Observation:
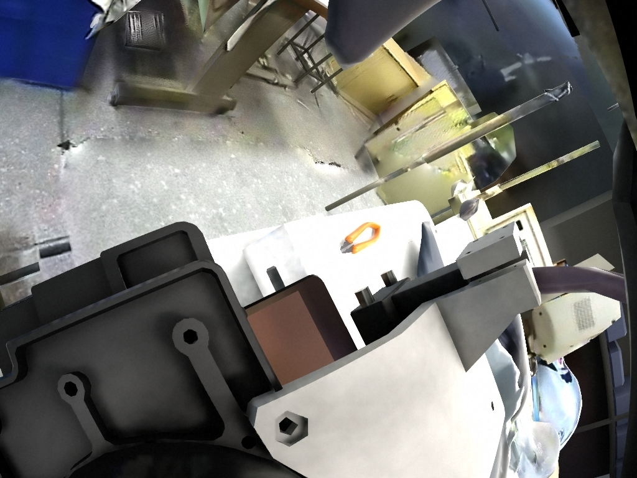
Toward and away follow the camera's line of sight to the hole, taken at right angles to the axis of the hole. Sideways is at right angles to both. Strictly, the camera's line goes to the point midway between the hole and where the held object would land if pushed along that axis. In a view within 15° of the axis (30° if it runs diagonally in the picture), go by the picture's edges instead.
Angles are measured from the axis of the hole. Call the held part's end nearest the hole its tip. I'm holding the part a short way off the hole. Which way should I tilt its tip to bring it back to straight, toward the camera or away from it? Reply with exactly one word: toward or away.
away
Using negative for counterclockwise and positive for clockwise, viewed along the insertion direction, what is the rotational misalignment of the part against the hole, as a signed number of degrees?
-2.2°
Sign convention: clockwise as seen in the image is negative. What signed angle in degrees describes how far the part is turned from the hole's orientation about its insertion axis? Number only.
2.2
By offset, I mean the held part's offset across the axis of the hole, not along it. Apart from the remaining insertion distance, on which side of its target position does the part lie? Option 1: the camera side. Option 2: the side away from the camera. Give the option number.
1
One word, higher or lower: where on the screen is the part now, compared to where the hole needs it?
lower
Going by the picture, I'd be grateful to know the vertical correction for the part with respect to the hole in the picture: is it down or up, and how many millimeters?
Up, 24 mm
